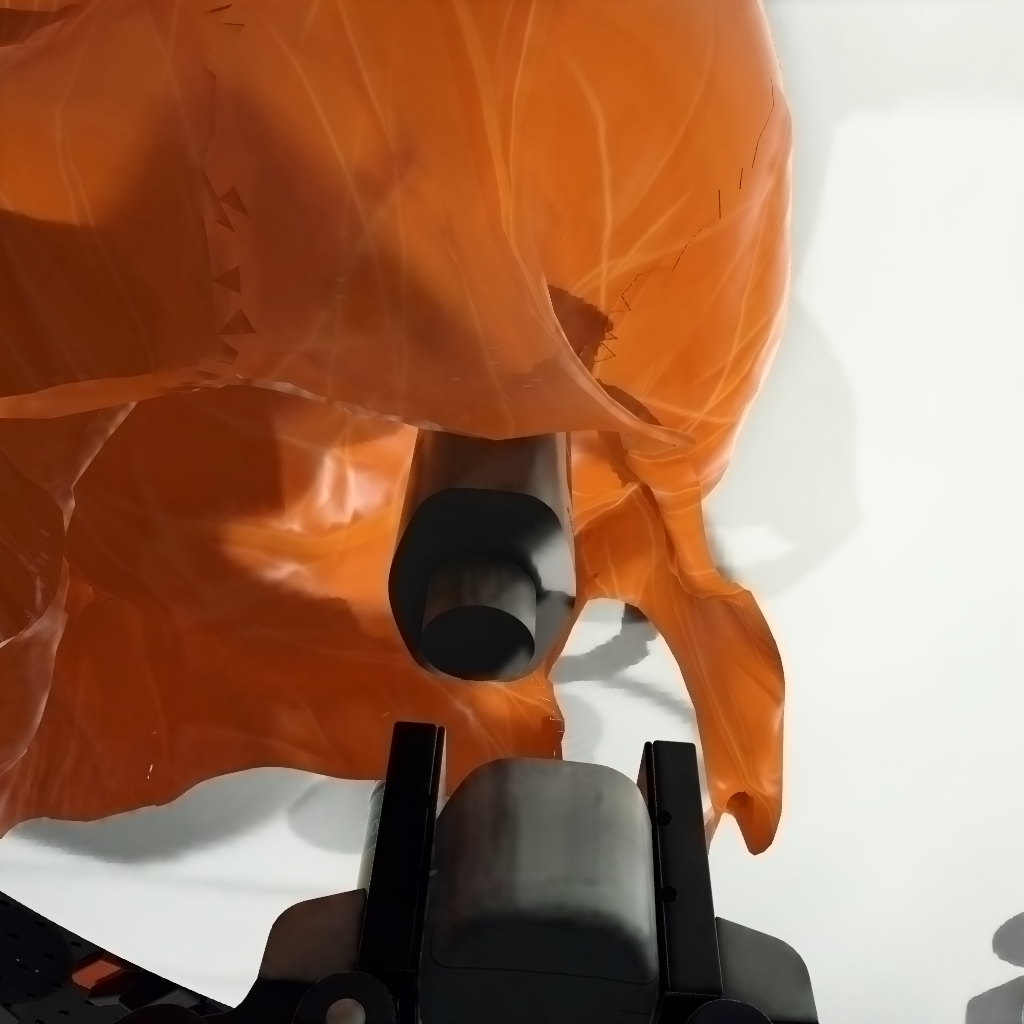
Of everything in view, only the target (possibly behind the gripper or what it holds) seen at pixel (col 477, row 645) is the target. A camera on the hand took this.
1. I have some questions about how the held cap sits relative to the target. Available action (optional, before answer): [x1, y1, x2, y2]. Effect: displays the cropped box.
[310, 454, 880, 1024]
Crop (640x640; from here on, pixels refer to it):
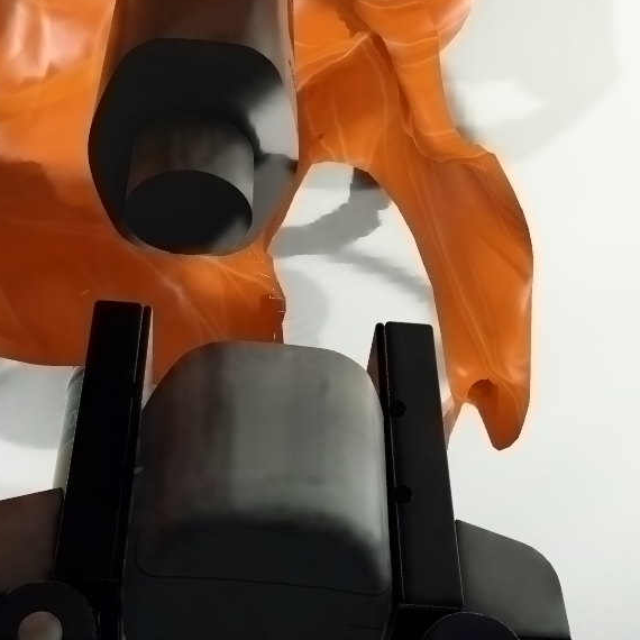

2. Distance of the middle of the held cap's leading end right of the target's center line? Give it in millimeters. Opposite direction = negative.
10.8

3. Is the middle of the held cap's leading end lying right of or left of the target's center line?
right

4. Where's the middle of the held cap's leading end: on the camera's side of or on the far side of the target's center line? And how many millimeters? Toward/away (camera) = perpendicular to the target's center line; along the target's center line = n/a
far side, 6.7 mm

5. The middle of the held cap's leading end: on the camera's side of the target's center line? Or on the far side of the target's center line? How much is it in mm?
far side, 6.7 mm
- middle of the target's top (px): (188, 214)
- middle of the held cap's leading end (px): (258, 451)
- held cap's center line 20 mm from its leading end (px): (254, 614)
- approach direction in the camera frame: [0.04, -0.65, 0.76]
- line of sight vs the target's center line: 48°
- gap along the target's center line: 32.3 mm
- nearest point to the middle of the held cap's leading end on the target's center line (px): (171, 416)
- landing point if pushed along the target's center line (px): (262, 249)
